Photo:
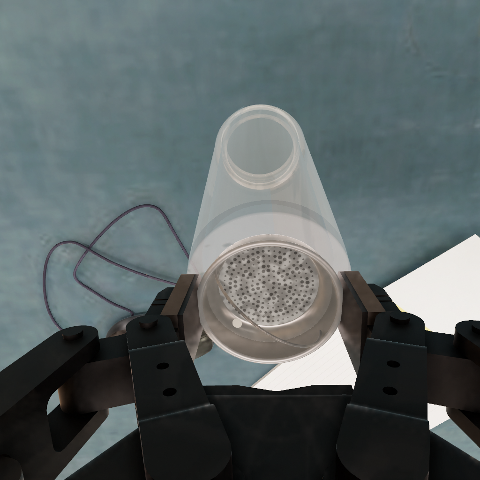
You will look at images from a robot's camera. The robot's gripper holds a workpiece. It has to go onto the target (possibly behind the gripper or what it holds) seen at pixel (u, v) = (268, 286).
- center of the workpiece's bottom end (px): [268, 284]
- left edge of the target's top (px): [186, 290]
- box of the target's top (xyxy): [186, 212, 352, 347]
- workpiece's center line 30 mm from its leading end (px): [270, 334]
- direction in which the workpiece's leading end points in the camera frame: [0.03, -0.44, 0.90]
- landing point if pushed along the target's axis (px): [267, 274]
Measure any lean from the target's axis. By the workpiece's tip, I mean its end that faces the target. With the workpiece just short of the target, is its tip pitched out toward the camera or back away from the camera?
Back away from the camera
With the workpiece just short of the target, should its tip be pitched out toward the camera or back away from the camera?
Out toward the camera
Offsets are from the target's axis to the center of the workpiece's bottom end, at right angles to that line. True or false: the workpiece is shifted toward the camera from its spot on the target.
True
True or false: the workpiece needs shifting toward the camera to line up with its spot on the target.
False
